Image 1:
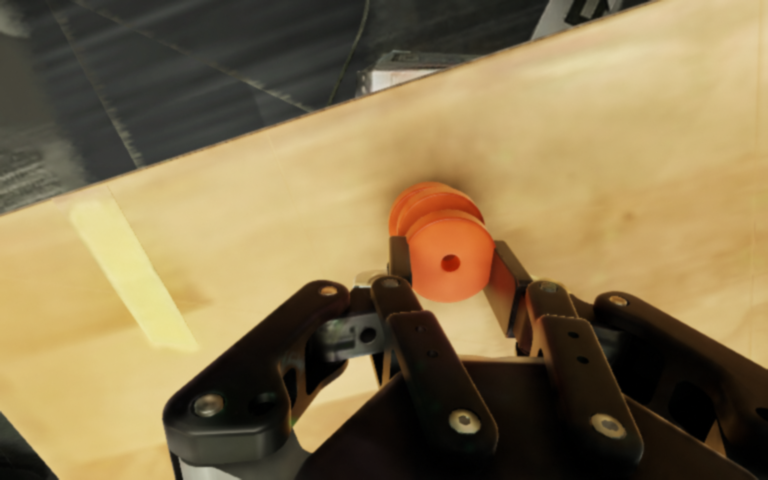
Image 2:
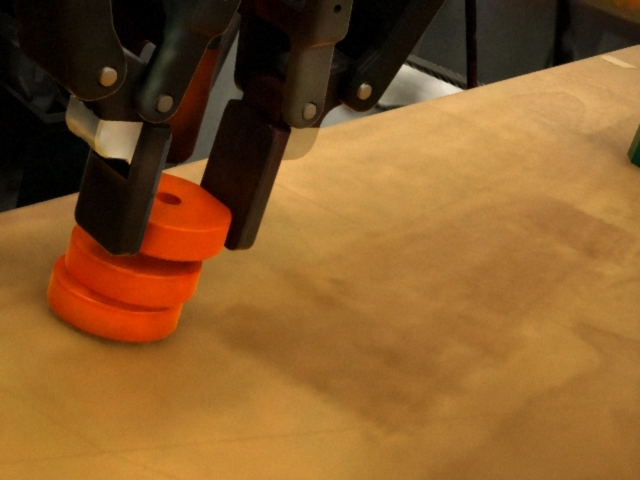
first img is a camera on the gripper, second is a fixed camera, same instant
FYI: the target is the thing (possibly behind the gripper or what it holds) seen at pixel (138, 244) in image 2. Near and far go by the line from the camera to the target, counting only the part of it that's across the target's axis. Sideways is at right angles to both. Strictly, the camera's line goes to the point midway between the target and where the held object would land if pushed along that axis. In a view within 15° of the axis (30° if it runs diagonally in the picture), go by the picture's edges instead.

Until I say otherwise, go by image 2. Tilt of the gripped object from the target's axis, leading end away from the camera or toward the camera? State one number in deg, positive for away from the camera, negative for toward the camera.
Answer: +1
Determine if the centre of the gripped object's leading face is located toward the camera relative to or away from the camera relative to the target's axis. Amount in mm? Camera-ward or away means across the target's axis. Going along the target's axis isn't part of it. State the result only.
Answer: toward, 2.5 mm
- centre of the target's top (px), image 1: (441, 235)
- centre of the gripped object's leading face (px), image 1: (446, 251)
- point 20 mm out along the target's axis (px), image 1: (449, 255)
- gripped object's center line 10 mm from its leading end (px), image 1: (449, 262)
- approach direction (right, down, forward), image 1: [-0.01, -0.38, 0.92]
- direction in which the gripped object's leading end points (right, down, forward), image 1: [0.00, -0.39, 0.92]
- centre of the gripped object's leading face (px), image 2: (157, 230)
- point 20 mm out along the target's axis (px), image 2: (156, 179)
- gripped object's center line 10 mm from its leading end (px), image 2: (166, 198)
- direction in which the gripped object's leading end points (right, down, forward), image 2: [-0.30, 0.88, 0.37]
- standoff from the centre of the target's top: 6.5 mm
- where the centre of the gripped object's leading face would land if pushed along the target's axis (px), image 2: (151, 251)
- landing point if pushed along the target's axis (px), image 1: (443, 245)
